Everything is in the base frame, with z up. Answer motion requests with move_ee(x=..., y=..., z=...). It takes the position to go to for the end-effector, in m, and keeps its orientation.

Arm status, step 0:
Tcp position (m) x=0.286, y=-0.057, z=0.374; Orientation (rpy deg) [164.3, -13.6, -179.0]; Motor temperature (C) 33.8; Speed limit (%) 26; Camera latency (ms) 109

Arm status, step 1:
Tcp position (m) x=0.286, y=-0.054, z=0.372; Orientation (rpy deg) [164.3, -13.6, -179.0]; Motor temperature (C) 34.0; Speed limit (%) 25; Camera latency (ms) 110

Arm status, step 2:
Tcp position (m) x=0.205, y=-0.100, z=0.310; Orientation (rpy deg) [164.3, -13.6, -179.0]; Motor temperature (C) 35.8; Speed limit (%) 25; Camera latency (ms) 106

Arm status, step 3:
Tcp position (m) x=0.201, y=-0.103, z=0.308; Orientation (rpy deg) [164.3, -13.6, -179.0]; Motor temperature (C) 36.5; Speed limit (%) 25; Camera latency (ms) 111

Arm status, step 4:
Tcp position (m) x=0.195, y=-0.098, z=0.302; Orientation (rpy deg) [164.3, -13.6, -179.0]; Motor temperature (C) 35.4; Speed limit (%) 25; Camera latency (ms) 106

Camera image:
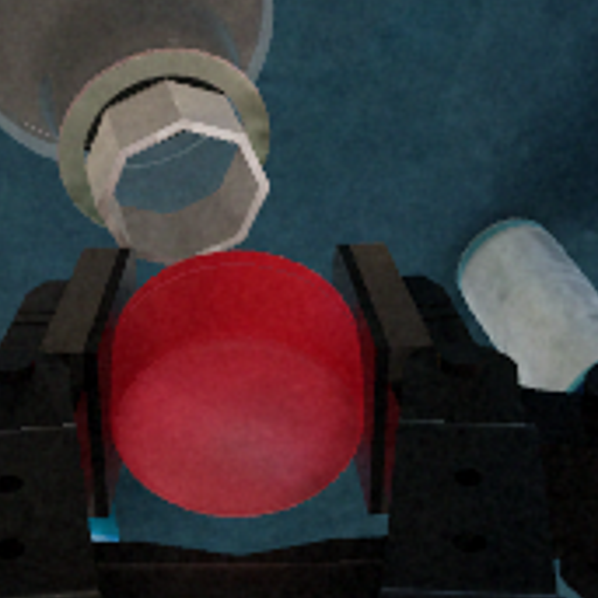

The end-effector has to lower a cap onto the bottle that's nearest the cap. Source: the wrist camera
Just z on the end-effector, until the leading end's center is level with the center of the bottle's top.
move_ee(x=0.195, y=-0.098, z=0.273)

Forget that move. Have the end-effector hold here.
move_ee(x=0.195, y=-0.098, z=0.302)
